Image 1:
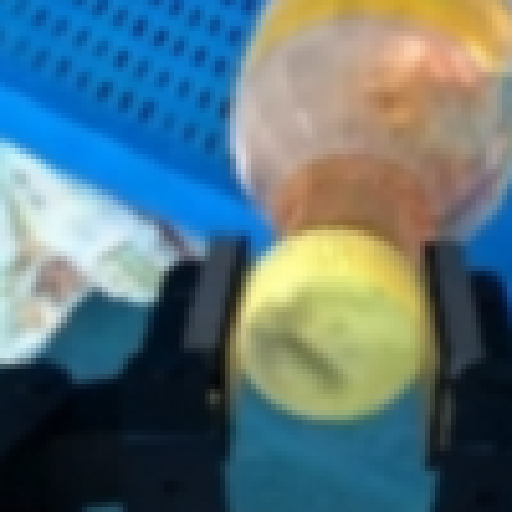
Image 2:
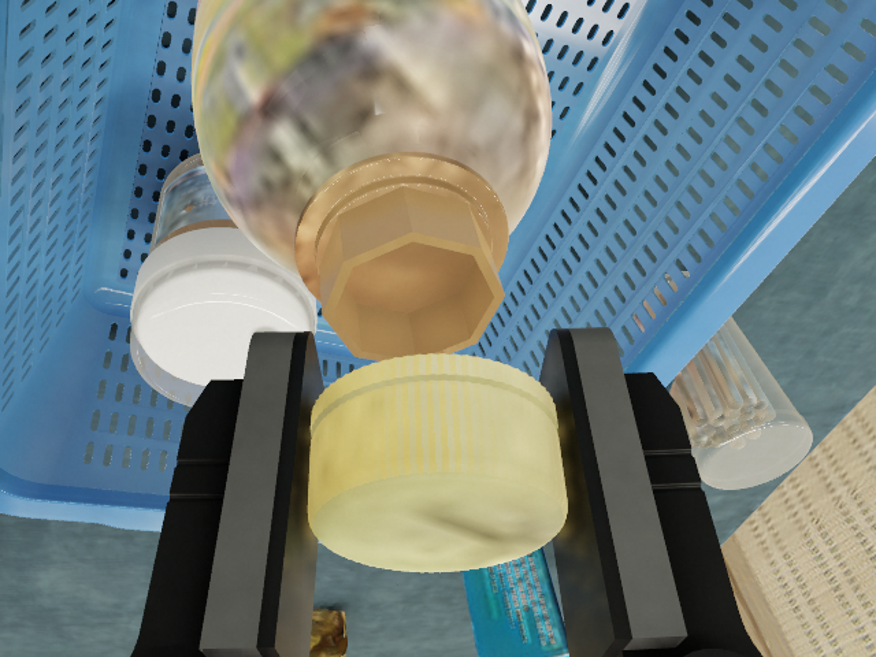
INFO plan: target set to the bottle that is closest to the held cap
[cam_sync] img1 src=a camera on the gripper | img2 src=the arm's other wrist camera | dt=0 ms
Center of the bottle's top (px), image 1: [345, 265]
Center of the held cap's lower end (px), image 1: [333, 305]
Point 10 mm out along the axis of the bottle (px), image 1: [337, 300]
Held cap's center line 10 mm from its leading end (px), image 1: [333, 338]
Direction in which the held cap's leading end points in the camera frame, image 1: [0.04, -0.28, 0.96]
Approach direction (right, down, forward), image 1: [0.17, -0.40, 0.90]
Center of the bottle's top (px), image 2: [415, 305]
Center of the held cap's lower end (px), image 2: [433, 422]
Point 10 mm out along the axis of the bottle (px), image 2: [425, 358]
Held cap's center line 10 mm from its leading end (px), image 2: [436, 497]
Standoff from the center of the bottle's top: 17 mm
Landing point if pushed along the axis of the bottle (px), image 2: [416, 328]
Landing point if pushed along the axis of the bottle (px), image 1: [346, 246]

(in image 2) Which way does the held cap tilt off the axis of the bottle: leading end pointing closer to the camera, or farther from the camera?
Closer

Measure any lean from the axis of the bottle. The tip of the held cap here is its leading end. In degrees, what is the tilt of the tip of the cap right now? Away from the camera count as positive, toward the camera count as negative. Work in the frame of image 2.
-7°

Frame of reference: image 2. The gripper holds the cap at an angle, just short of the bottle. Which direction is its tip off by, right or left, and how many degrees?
Right, 8 degrees

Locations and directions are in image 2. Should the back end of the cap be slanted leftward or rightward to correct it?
It should be slanted rightward.

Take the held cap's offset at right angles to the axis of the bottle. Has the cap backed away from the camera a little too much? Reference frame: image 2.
Yes

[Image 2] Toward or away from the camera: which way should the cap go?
Toward the camera
